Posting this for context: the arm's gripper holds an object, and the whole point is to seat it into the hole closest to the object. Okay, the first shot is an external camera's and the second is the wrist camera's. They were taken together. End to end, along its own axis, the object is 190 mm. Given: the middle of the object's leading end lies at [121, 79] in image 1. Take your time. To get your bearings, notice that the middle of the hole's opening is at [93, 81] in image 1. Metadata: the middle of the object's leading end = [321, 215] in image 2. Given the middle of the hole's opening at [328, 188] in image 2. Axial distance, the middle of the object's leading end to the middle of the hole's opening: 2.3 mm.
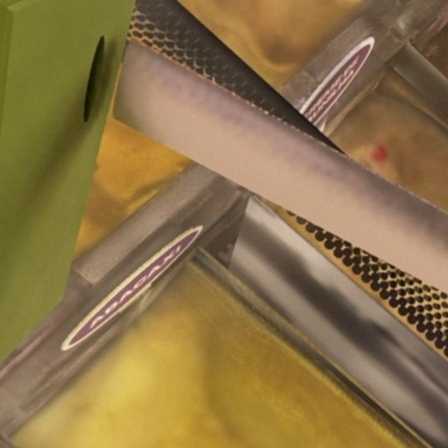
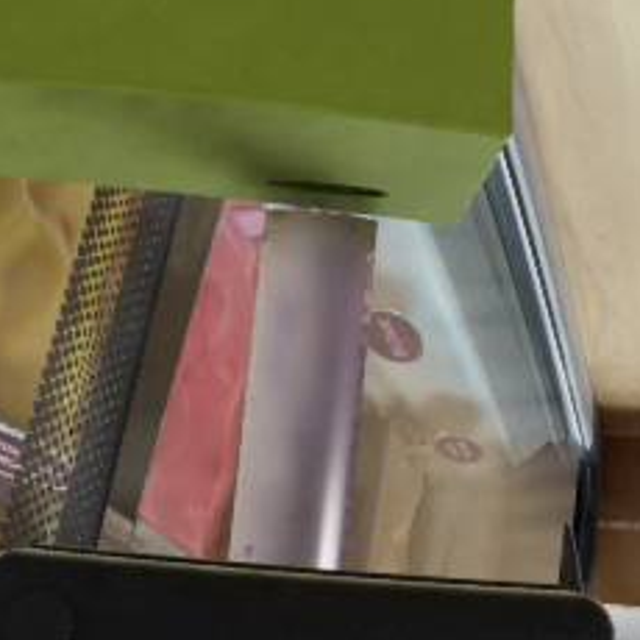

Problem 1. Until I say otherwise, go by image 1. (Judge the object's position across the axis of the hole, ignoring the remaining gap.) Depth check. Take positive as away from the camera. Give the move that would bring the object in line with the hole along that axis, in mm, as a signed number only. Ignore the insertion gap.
-4
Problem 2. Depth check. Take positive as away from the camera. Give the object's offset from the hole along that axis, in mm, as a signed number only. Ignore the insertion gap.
+4
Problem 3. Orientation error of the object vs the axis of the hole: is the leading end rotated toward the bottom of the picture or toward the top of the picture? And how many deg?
Down, 3°
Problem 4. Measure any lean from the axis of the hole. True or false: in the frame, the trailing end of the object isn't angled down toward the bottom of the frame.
True
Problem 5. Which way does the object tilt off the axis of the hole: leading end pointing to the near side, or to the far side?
Near side
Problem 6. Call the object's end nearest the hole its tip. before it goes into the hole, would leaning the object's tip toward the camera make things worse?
yes
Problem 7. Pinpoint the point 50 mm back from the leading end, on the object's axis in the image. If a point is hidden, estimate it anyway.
[379, 218]
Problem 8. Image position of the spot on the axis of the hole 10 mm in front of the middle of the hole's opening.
[149, 114]
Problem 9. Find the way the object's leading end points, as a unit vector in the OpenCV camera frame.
[-0.88, -0.44, -0.20]
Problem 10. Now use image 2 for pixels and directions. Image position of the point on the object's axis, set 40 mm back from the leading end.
[294, 491]
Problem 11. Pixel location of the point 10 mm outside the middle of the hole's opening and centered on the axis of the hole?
[322, 254]
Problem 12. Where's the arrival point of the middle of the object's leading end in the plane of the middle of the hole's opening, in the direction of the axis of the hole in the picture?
[323, 201]
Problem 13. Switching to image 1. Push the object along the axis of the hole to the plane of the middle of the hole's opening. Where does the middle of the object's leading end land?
[109, 71]
